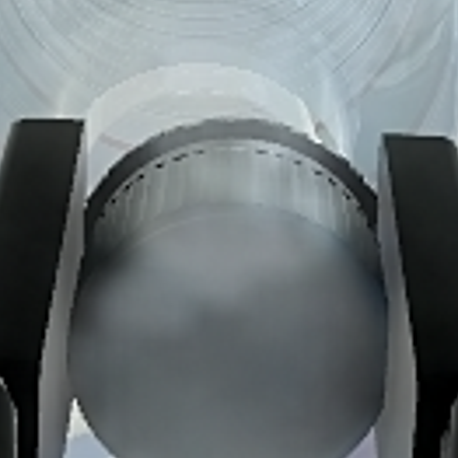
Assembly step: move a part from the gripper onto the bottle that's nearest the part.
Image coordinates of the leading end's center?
(233, 267)
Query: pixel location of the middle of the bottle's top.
(198, 209)
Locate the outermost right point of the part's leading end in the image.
(395, 266)
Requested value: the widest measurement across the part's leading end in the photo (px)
325
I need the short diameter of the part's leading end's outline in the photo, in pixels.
296
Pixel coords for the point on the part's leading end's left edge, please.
(70, 267)
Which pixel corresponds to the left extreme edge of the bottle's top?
(69, 211)
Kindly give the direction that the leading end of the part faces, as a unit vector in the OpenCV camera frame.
[-0.03, -0.27, 0.96]
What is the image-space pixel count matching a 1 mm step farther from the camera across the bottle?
10.7
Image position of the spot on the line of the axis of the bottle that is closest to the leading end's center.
(197, 241)
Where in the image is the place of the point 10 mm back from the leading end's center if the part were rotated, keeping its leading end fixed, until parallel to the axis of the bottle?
(234, 319)
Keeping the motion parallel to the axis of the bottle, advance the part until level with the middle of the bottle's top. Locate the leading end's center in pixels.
(232, 234)
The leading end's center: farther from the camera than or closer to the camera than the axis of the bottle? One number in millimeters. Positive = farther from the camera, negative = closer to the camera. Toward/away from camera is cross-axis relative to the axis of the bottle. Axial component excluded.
+2.4
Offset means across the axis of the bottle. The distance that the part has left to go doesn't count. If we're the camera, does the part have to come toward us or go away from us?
toward us
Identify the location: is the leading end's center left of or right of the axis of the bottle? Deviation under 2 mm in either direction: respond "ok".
Right
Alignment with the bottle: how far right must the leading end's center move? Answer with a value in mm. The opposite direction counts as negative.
-3.0
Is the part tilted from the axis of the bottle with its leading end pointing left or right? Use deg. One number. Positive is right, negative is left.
+0.9
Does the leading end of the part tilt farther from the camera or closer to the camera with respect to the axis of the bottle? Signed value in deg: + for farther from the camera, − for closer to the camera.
-1.4
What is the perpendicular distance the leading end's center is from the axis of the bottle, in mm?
3.8
